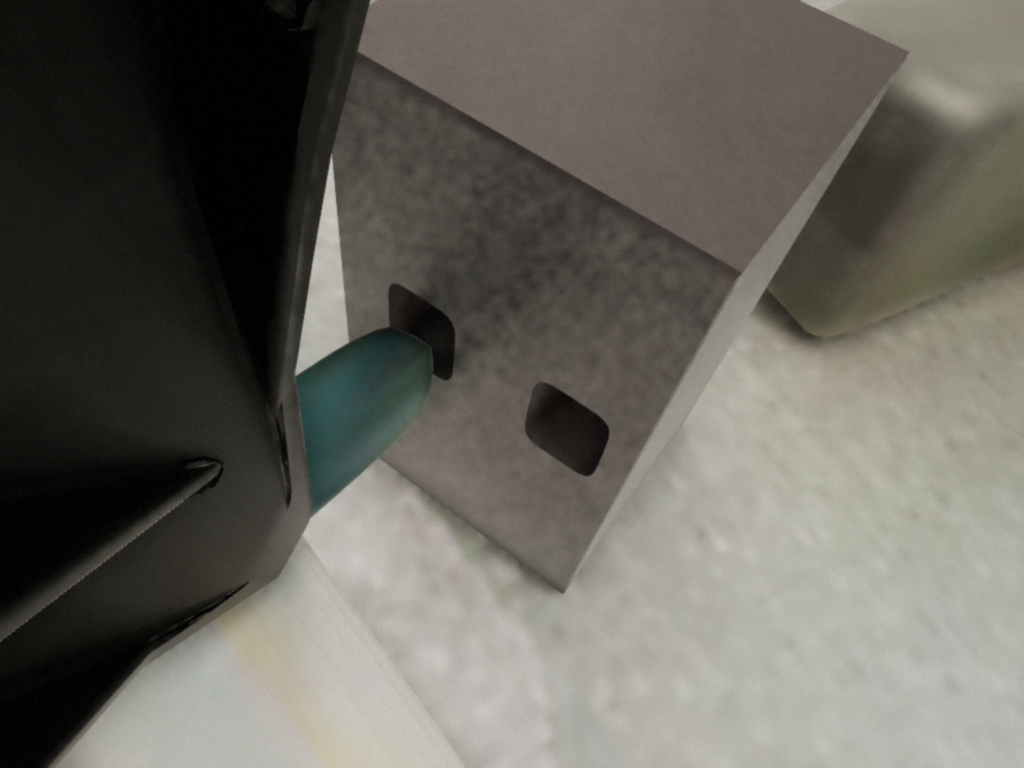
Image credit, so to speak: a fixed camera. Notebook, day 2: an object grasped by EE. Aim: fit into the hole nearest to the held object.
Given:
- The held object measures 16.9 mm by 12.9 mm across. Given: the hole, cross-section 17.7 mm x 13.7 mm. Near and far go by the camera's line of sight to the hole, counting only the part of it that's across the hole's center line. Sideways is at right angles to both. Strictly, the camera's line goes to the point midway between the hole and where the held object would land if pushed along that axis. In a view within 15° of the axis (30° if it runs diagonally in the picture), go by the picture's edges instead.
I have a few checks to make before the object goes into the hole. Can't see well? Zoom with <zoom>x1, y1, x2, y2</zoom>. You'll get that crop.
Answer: <zoom>190, 180, 540, 530</zoom>
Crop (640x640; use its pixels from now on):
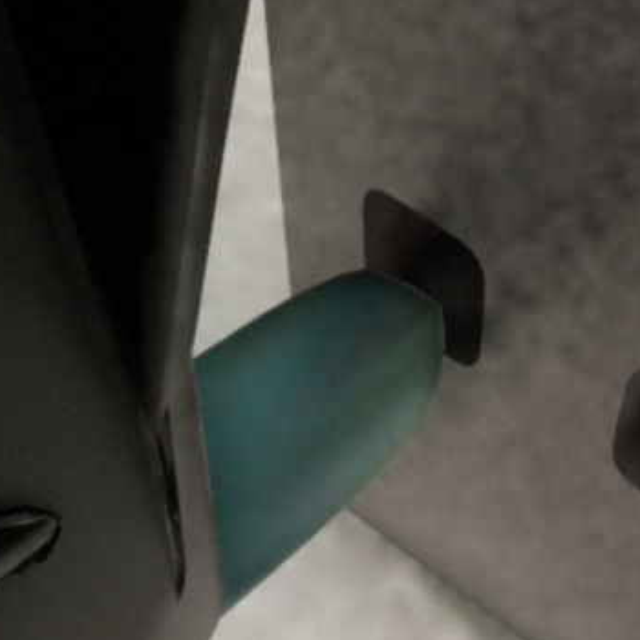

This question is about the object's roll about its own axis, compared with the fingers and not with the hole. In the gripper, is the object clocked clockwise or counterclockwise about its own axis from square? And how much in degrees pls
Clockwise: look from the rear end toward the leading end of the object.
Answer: Counterclockwise, 4.1°

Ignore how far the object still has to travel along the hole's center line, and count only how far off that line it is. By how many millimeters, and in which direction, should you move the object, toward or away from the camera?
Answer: 5 mm toward the camera

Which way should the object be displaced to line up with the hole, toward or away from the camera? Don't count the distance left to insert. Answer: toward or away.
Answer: toward

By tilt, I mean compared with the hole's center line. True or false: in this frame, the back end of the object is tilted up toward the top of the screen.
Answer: True

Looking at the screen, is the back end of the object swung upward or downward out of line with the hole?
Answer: upward

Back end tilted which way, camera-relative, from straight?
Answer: Toward the camera.

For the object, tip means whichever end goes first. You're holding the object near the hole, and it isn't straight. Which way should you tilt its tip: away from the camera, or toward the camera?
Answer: toward

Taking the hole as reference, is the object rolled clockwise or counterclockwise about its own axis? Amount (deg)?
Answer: Counterclockwise, 7.1°

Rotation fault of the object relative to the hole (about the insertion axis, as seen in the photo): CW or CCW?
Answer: CCW

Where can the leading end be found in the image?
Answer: [416, 324]

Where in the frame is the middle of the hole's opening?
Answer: [422, 281]

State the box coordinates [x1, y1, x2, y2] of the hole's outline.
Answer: [362, 175, 489, 377]

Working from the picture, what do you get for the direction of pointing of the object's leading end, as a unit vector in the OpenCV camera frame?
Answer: [0.56, -0.52, 0.64]

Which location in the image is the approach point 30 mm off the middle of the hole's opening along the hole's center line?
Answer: [175, 512]

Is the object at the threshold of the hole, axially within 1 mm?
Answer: Yes

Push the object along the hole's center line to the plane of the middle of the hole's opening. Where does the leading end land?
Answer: [420, 320]

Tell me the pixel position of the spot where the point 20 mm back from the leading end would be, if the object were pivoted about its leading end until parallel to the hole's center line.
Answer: [264, 469]
